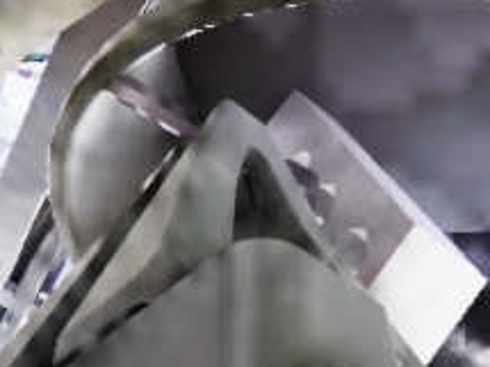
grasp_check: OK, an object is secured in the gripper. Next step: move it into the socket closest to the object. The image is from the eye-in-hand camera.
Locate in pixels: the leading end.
(304, 194)
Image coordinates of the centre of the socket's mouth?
(318, 206)
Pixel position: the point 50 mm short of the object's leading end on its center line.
(150, 104)
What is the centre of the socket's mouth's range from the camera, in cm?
17.9 cm
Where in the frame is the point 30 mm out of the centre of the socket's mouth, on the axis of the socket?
(234, 141)
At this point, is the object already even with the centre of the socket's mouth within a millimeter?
No
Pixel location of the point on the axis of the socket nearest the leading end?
(292, 186)
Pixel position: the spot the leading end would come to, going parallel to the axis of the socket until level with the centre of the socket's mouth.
(331, 215)
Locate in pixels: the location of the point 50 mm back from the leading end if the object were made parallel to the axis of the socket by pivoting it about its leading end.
(153, 77)
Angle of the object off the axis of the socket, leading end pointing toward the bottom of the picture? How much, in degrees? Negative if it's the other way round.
-6
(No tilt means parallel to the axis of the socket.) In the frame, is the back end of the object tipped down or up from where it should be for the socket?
down
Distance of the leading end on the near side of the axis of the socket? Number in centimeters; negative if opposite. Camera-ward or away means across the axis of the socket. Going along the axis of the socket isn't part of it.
0.80
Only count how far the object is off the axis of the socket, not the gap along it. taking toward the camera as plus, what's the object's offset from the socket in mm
+8.0 mm
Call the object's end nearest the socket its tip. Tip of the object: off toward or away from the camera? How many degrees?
Away, 11°
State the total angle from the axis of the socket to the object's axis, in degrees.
13°
